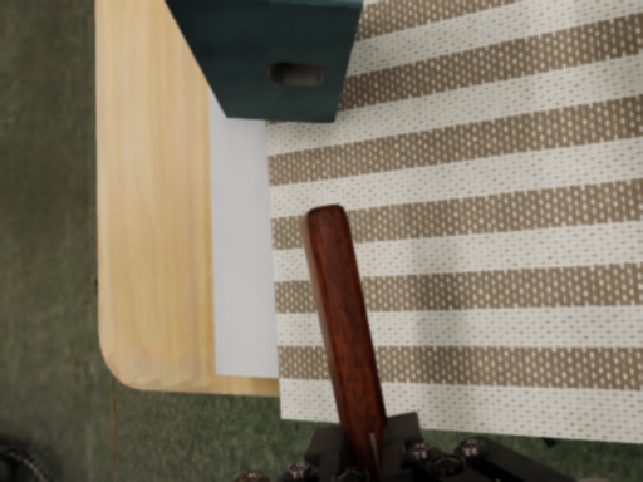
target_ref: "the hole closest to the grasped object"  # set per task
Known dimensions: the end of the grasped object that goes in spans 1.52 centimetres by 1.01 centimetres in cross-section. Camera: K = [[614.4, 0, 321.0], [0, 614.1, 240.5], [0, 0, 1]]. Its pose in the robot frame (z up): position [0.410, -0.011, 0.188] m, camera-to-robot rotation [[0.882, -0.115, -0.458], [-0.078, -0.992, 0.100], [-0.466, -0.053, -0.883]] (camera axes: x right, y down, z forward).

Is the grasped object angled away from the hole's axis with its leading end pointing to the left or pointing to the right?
Left
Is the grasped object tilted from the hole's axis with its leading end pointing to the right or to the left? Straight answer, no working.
Left
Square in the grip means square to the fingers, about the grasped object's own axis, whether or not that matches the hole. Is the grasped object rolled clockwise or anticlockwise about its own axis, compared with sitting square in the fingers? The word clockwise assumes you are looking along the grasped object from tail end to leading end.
Clockwise
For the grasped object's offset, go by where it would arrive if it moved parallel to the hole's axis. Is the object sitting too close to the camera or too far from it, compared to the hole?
Too close
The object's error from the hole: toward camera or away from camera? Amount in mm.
Toward camera, 7.3 mm.
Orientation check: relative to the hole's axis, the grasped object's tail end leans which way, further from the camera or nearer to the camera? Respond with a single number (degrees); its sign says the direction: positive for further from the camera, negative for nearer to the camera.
-1
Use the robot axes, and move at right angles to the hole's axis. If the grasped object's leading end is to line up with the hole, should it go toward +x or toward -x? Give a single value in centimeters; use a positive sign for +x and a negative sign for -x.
-1.05
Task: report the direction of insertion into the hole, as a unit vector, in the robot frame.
[0.15, 0.99, 0.00]
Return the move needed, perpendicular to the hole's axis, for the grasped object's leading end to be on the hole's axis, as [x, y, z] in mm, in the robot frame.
[-10.5, 1.5, -2.4]
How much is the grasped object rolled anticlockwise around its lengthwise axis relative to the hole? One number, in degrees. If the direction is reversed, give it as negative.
-9
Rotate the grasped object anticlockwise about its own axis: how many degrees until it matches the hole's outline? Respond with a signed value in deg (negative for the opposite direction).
+9
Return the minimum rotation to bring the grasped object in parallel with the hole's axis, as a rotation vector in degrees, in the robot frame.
[-6, 1, -13]
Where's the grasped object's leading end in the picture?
[320, 206]
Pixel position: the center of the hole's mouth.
[295, 74]
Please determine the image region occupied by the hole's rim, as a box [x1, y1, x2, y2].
[268, 62, 321, 85]
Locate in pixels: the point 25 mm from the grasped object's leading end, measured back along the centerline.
[339, 307]
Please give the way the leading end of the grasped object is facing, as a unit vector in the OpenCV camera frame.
[-0.19, -0.98, 0.05]
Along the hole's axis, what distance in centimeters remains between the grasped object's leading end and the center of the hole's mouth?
3.41 cm
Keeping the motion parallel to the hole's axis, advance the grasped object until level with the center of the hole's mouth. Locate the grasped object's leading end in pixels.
[327, 68]
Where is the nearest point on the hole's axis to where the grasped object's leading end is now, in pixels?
[288, 207]
